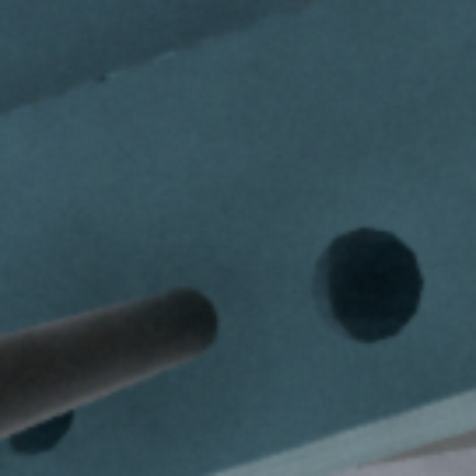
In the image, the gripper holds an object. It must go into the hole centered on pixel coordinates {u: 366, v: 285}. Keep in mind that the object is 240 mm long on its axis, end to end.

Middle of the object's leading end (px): (186,322)
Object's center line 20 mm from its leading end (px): (100,352)
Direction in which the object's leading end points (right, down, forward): [0.32, -0.18, 0.93]
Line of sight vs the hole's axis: 15°

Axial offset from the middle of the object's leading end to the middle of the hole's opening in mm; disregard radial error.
Hard to tell from nearly end-on: roughly 0 to 22 mm. A look from the side would help.
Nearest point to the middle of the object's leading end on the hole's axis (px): (320,282)
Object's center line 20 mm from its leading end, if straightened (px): (83,319)

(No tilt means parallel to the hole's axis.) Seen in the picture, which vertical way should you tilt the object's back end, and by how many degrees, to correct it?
Up, 5°

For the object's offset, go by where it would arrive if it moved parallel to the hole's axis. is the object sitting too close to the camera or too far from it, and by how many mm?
too far from the camera, 8.5 mm

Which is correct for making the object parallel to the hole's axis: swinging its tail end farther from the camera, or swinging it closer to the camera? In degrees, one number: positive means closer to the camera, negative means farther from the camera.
-3
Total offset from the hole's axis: 8.9 mm
